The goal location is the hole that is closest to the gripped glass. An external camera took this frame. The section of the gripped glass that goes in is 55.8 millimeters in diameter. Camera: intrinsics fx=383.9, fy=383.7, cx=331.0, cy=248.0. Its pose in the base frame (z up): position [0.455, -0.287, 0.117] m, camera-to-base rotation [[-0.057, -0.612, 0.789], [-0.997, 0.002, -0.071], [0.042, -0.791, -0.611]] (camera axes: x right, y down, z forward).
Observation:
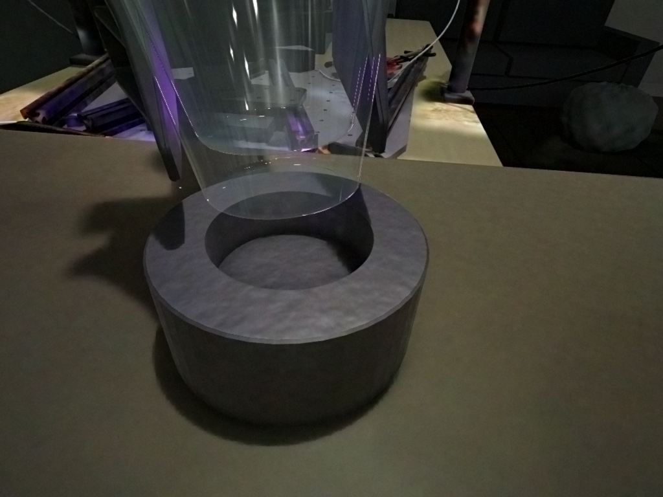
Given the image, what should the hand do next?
Tilt the gripped glass's upper end 4 degrees right and 7 degrees to the near side, pivoting on its lower end. Move the gripped glass 1.9 mm right and 4.5 mm to the near side. Then guide it straight in.
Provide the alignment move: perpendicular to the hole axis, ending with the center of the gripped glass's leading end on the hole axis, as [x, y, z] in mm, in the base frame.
[-4.4, -2.1, 0.0]
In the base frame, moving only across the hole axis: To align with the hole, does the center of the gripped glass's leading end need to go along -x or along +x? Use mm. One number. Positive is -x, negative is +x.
4.4
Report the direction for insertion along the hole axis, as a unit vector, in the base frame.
[0.00, 0.00, -1.00]
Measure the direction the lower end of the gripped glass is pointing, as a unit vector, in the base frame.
[-0.11, -0.08, -0.99]
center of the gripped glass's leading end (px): [283, 186]
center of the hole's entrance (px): [290, 232]
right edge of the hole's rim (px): [372, 229]
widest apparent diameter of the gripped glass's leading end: 155 px
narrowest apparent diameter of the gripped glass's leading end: 59 px
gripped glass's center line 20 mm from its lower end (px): [276, 124]
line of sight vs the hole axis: 55 degrees
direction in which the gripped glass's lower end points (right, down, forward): [0.05, 0.85, 0.52]
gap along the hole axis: 15.2 mm
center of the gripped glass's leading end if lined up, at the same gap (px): [289, 193]
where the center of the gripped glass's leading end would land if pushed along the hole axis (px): [285, 224]
